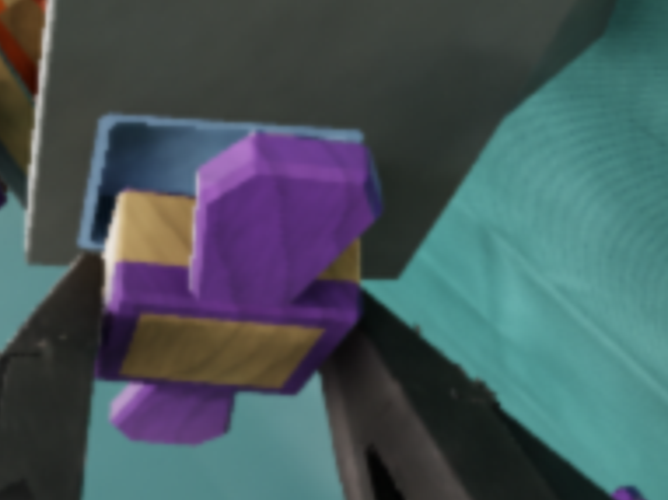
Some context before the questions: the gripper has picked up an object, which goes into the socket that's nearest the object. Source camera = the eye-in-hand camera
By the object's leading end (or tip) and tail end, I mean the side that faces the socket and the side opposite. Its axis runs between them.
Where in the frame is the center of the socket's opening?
[211, 194]
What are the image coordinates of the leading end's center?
[218, 249]
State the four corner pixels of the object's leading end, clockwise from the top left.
[120, 182], [359, 208], [298, 302], [94, 283]
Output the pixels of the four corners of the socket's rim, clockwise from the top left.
[111, 121], [351, 137], [293, 253], [88, 243]
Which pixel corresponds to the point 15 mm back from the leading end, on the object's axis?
[216, 348]
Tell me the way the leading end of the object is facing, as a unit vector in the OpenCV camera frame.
[0.02, -0.79, 0.61]
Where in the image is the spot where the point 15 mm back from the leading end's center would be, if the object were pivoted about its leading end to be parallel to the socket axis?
[223, 346]
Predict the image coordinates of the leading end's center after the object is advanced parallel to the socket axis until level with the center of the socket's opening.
[213, 171]
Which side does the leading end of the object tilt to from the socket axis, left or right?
right
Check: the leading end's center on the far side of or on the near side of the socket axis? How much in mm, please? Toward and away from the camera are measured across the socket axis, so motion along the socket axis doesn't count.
near side, 6.4 mm
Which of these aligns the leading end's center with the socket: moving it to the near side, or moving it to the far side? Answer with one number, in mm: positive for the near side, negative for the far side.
-6.4
